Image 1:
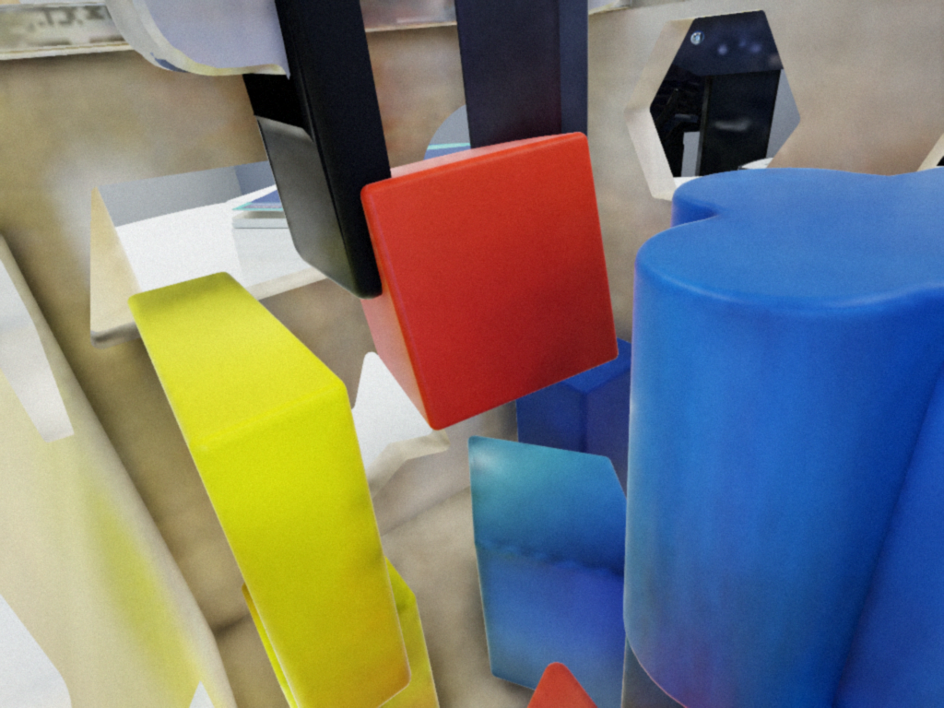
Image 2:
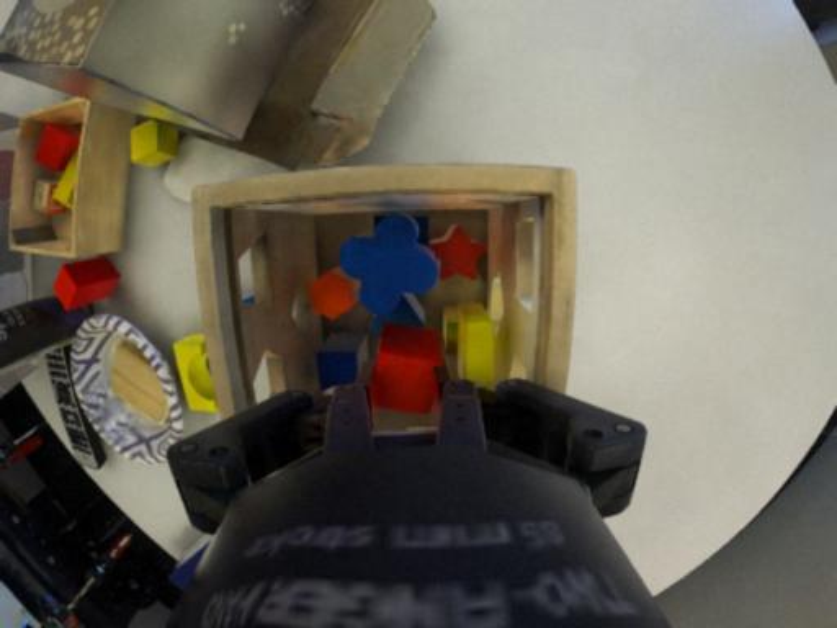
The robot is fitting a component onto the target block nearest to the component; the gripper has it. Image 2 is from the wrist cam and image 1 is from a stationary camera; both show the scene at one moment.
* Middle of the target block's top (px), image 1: (544, 494)
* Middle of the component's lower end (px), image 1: (487, 359)
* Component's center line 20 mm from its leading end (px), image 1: (461, 237)
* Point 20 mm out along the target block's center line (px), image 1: (540, 406)
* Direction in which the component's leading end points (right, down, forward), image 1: [0.20, 0.88, 0.42]
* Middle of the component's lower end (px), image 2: (406, 351)
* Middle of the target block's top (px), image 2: (397, 327)
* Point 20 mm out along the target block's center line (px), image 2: (394, 337)
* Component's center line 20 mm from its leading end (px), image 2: (406, 369)
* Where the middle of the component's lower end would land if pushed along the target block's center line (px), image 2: (408, 335)
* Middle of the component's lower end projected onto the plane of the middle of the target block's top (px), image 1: (500, 497)
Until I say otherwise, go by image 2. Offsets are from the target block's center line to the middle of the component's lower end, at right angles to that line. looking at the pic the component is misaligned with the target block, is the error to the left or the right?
to the right
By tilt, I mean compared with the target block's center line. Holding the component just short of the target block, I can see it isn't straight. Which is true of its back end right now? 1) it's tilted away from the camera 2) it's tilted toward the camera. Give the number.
1
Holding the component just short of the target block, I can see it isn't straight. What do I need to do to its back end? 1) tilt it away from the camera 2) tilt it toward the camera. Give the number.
2
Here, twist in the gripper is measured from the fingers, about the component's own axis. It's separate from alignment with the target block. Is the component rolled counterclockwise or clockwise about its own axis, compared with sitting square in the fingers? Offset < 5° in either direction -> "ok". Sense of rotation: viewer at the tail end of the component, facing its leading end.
Clockwise
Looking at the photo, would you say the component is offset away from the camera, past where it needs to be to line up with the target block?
Yes
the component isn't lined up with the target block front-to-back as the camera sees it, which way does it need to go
forward, toward the camera
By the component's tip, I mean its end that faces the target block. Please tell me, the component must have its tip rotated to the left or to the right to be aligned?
To the right.
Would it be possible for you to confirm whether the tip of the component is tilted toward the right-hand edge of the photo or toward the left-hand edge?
It is tilted toward the left-hand edge.
